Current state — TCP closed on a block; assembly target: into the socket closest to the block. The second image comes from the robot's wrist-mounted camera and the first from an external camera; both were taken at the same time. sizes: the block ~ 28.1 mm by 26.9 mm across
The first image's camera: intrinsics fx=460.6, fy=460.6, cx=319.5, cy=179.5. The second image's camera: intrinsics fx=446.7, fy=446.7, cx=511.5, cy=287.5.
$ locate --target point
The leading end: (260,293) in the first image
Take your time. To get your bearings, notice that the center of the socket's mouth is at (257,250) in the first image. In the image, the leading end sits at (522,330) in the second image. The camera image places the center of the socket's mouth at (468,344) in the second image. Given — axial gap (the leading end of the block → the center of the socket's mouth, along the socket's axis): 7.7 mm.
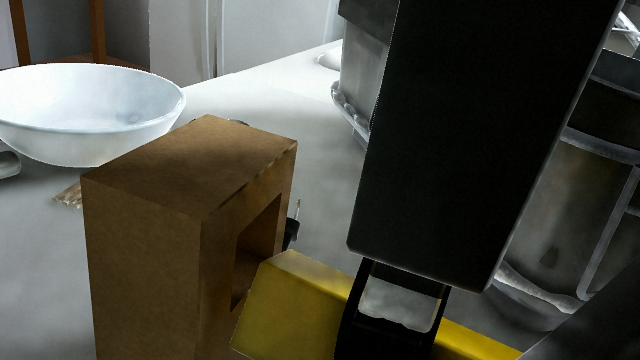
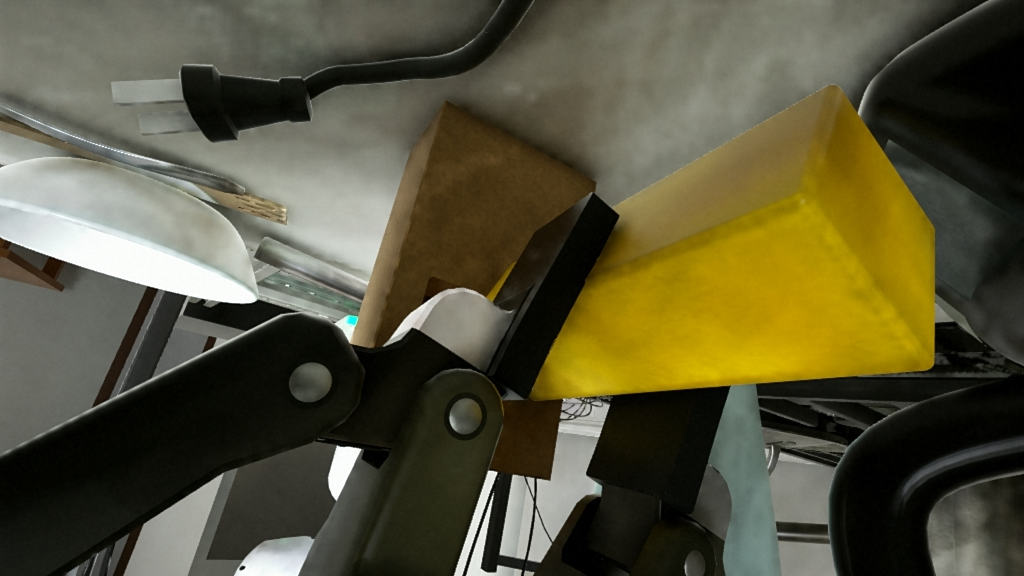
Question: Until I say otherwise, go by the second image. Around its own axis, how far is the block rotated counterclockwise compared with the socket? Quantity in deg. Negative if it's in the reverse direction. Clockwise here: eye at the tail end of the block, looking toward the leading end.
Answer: -25
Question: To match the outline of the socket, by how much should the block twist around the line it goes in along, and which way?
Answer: Anticlockwise, 25°.
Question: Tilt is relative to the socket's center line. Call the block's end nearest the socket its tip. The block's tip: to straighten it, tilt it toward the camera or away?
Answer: Away, by 3°.
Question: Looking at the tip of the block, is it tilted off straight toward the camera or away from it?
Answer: Toward
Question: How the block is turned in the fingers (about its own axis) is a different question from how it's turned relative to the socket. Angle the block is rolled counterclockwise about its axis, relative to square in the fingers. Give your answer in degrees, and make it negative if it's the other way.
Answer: -6
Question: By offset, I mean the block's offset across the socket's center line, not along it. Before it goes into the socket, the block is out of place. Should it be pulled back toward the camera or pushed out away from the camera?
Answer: Pulled back
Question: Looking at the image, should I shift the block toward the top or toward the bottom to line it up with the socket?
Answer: Shift it toward the bottom of the image.
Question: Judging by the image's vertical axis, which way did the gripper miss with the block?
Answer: Up
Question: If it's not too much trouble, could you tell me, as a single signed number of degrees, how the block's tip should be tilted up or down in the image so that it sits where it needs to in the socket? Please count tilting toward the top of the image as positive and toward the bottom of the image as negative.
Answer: +4°
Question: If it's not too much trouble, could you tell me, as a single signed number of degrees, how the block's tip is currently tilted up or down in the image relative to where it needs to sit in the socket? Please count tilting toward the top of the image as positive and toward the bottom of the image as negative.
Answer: -4°
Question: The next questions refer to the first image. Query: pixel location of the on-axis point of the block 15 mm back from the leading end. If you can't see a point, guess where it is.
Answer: (304,313)
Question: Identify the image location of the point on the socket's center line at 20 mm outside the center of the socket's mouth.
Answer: (313,270)
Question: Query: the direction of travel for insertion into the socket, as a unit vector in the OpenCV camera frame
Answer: [-0.93, -0.29, 0.24]
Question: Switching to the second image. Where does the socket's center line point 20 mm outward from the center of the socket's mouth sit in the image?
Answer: (503,337)
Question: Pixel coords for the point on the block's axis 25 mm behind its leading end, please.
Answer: (581,311)
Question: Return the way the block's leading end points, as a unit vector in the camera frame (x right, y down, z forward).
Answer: [-0.52, 0.25, 0.82]
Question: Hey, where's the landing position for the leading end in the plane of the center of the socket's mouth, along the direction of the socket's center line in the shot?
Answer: (508,333)
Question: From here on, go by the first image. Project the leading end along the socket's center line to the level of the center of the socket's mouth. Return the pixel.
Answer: (238,284)
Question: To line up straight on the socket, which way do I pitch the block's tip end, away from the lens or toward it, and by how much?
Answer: Away from the lens, 2°
